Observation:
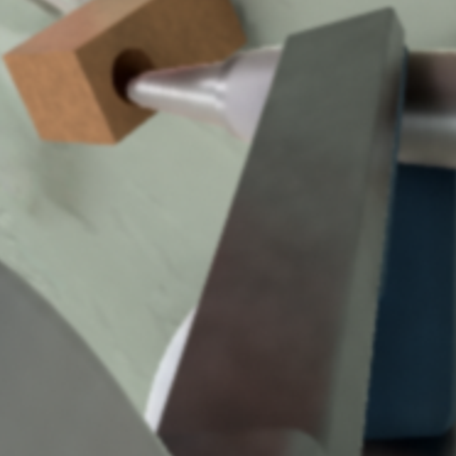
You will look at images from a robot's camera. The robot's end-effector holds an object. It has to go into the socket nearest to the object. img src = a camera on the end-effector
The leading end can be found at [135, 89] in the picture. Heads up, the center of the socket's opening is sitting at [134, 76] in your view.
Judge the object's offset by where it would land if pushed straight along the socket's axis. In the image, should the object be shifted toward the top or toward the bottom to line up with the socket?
Toward the top

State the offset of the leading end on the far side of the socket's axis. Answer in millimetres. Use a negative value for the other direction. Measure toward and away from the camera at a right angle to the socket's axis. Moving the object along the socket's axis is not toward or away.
-0.6
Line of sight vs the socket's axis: 38°
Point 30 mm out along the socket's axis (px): [222, 74]
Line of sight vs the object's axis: 39°
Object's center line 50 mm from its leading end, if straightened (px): [298, 88]
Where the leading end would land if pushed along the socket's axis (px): [132, 89]
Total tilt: 3°
